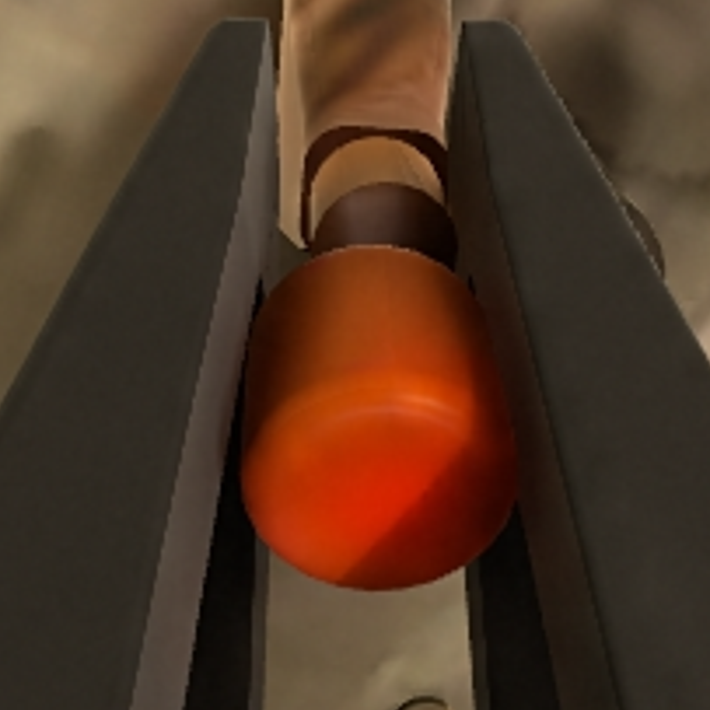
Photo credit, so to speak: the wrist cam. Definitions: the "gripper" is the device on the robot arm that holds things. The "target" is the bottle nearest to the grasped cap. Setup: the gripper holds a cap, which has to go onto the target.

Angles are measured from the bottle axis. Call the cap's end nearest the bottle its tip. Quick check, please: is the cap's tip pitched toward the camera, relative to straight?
Yes

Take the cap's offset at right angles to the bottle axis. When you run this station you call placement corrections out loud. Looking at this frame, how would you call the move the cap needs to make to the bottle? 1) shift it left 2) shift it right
2

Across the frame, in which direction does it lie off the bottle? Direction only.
left
